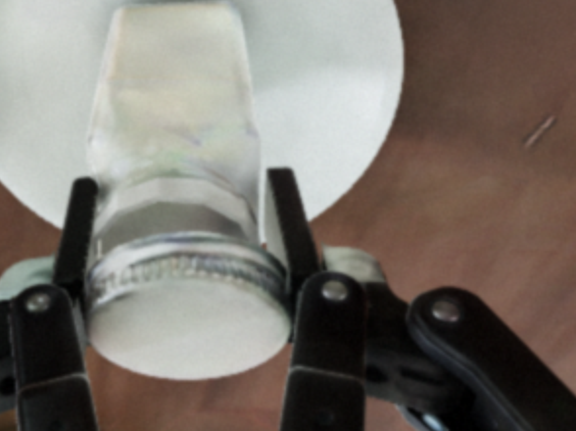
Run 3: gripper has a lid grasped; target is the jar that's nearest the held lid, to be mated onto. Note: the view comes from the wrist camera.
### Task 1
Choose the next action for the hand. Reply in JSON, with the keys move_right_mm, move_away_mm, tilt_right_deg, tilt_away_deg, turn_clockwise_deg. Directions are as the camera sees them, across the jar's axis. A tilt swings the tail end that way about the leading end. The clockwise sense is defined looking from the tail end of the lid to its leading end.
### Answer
{"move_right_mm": -2.7, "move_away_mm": -1.6, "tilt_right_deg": 0, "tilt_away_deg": -11, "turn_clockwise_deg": 0}
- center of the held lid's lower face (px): [187, 292]
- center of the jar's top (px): [175, 262]
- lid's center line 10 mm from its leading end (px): [187, 334]
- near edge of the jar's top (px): [174, 195]
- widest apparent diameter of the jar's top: 171 px
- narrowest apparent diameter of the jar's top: 123 px
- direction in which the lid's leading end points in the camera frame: [0.02, -0.71, 0.71]
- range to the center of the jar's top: 15.1 cm
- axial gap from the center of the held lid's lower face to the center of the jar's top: 7 mm
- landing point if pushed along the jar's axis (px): [187, 267]
